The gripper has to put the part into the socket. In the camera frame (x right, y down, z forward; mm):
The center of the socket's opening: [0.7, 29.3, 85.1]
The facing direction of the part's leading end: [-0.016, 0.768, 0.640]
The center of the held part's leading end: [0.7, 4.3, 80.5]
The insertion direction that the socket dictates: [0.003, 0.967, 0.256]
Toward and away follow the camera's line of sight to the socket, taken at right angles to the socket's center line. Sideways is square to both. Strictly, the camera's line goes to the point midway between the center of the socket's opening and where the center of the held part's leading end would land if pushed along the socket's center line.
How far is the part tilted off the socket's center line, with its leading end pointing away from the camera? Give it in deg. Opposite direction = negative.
+25
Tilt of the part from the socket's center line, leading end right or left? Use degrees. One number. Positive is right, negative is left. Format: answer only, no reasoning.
-1
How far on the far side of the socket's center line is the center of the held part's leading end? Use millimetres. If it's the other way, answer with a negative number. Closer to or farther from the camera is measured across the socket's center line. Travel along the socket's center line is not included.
+1.9
